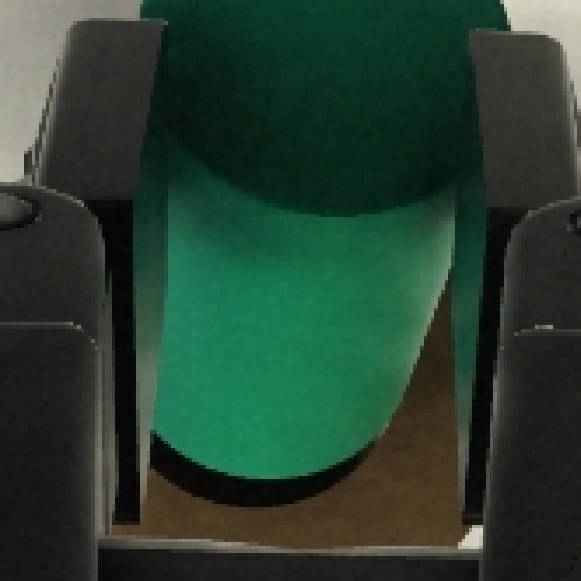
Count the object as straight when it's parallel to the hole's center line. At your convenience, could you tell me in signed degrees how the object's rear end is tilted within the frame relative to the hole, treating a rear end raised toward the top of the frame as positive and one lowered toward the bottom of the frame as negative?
+12°
